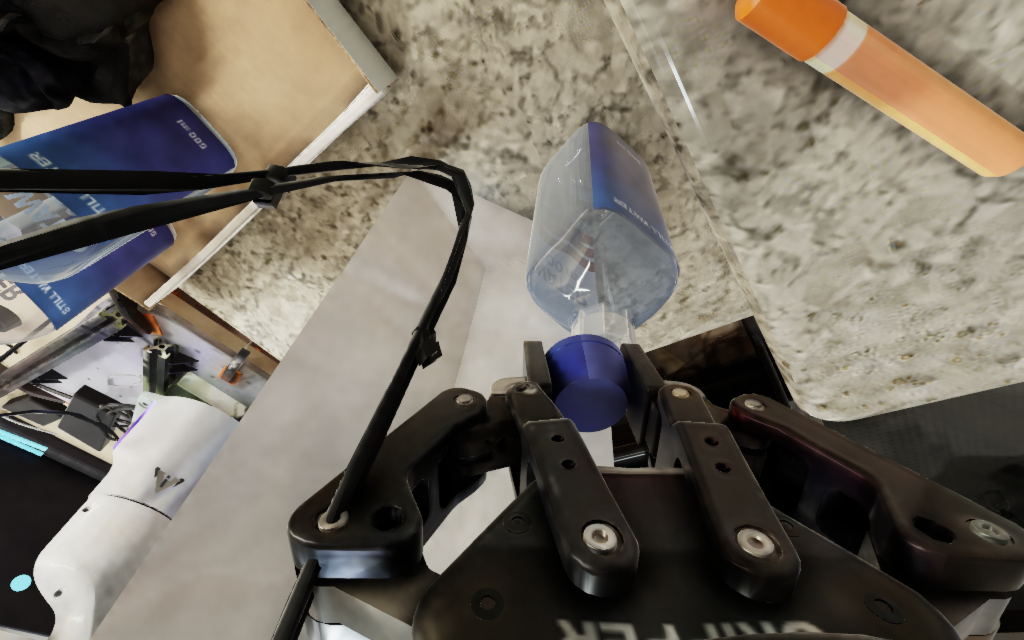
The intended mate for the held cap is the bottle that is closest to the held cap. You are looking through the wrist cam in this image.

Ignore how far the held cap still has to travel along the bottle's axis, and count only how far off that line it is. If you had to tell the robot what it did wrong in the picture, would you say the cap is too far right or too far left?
I'd say it's too far left.

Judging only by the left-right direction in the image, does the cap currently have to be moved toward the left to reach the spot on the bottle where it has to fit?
No

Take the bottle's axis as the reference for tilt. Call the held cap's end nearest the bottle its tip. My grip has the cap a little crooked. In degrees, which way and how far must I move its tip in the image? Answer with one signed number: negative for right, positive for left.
-8°

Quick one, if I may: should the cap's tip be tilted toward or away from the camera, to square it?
Toward

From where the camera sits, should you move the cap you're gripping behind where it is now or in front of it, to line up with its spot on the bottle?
Behind

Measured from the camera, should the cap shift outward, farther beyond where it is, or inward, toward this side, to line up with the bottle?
Outward
